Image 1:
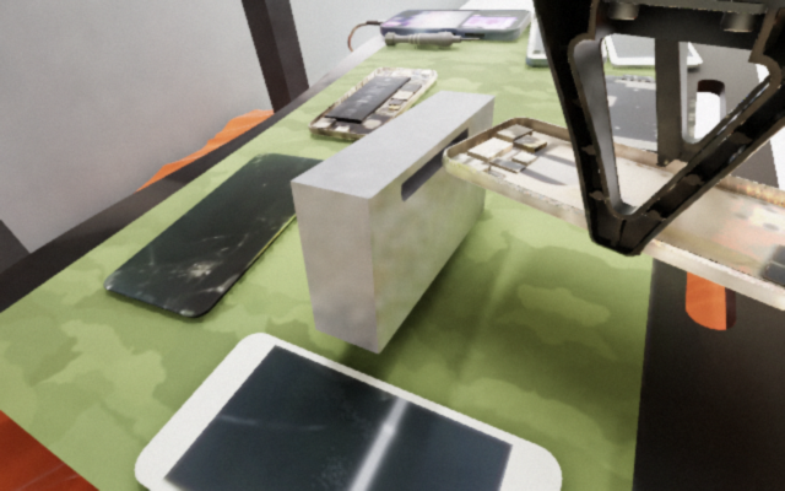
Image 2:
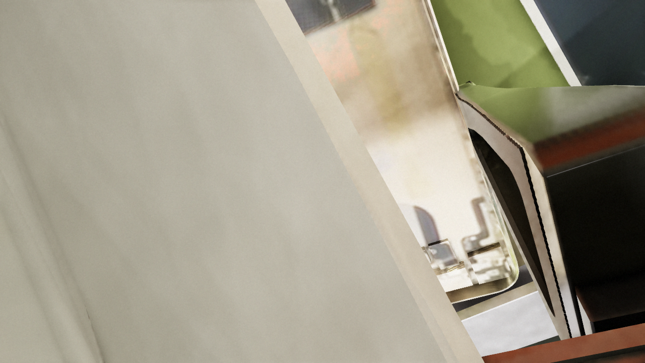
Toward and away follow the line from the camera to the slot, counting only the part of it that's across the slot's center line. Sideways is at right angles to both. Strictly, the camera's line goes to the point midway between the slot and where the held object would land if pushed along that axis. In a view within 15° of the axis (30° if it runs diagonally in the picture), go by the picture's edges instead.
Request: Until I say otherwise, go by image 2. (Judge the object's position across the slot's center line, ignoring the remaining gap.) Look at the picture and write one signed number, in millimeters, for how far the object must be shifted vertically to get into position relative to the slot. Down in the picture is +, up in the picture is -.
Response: -25.3 mm
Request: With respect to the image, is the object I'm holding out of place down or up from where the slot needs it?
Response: down
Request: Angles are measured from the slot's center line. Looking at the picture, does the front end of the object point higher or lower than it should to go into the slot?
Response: lower
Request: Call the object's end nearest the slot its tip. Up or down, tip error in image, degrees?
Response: Down 15°
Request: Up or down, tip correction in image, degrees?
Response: Up 15°
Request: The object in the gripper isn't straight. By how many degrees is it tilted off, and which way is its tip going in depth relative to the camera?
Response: 3°, tip away from the camera
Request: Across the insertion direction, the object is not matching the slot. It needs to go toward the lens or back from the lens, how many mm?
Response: Toward the lens, 11.5 mm.
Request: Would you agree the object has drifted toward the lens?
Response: No
